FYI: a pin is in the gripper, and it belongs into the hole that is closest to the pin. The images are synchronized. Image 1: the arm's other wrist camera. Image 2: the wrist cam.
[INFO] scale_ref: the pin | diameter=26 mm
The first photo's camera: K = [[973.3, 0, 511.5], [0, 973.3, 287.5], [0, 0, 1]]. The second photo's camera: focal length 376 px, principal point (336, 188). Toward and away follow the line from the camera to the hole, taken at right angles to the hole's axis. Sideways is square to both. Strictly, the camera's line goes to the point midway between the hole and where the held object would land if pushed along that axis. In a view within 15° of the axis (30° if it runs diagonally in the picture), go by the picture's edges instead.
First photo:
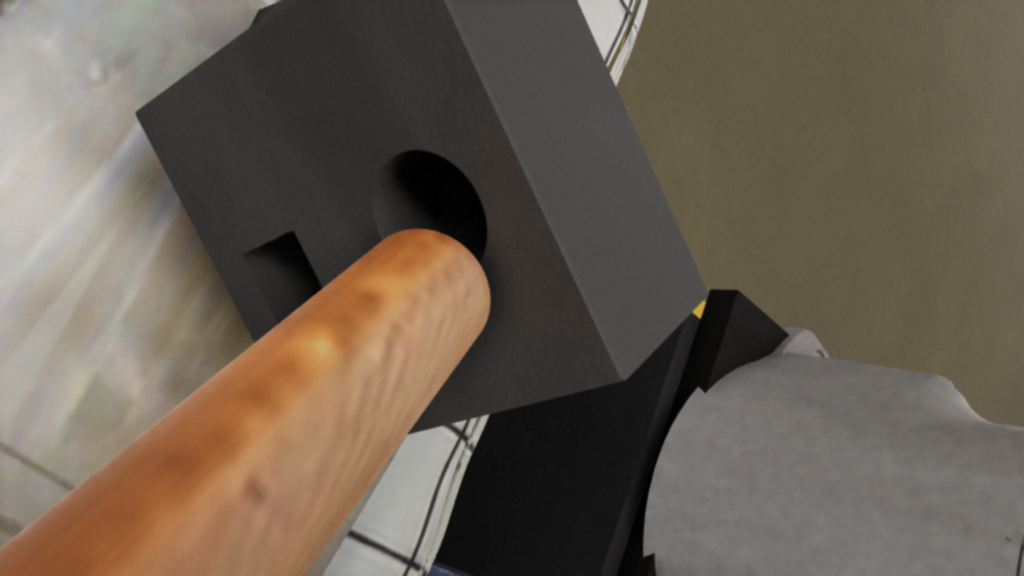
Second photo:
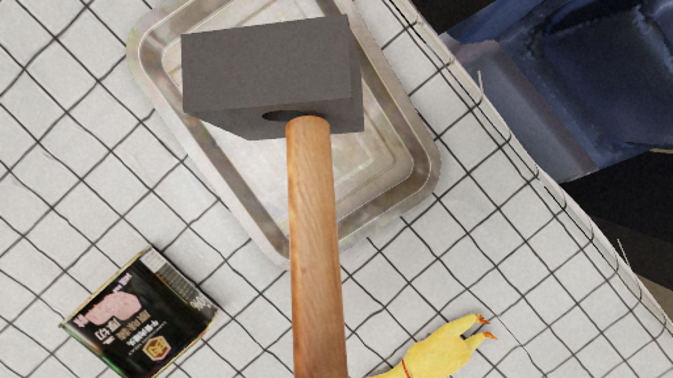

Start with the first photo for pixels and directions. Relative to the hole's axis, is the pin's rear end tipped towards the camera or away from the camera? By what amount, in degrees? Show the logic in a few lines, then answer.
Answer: If it were straight, the pin would be seen about 43° from end-on
It's seen about 27° from end-on
Its rear end leans 43 - 27 = 16° towards the camera, so its leading end points away from the camera
Final answer: towards, 16 degrees
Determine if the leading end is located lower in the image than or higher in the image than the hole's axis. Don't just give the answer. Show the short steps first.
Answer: Leading end at (426, 292), hole at (427, 218)
Gap along the axis ≈ 6.6 mm
Pushed straight in, it lands at (446, 279)
Its miss has a component of 62.0 px down in the image
Scale that way ≈ 5.11 px/mm
Offset = 62.0 / 5.11 = 12.1 mm
Final answer: lower
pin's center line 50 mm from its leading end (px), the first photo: (318, 406)
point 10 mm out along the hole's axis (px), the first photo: (396, 235)
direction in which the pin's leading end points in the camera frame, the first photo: [0.24, -0.33, 0.91]
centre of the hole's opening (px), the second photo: (285, 116)
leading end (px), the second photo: (307, 126)
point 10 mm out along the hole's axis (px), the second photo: (286, 133)
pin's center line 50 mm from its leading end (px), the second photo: (312, 206)
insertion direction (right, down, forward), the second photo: [-0.05, -1.00, 0.05]
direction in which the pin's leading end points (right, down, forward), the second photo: [-0.07, -0.93, 0.35]
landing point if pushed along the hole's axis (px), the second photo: (307, 115)
